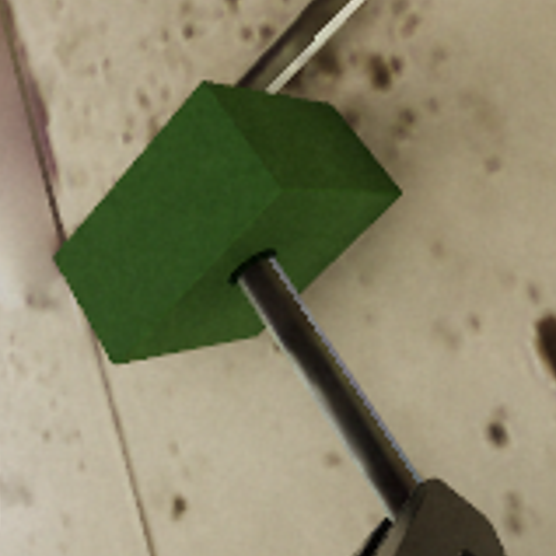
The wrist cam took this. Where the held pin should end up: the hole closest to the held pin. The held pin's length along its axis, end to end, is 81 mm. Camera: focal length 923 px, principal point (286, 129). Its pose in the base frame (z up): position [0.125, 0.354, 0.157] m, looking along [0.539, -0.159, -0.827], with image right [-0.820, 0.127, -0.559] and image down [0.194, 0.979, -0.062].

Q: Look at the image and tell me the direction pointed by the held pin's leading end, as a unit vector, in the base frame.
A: [0.52, -0.85, 0.00]

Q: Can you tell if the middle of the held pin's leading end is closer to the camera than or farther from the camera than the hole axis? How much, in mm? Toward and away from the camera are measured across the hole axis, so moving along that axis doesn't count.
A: 0.5 mm farther

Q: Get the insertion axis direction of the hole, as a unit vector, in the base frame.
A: [0.53, -0.84, 0.00]

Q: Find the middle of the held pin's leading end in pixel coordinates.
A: (256, 271)

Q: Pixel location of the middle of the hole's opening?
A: (252, 267)

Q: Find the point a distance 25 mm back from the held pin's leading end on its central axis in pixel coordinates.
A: (324, 374)

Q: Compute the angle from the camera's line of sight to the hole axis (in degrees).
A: 71

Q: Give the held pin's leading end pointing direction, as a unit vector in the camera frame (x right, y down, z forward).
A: [-0.54, -0.73, 0.42]

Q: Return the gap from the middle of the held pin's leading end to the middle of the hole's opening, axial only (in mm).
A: 1.1

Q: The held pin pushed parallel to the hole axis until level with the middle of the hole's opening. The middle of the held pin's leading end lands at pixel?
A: (254, 267)

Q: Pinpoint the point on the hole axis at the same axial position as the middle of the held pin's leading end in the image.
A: (255, 271)

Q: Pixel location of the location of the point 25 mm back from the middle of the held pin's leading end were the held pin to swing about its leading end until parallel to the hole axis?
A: (325, 373)
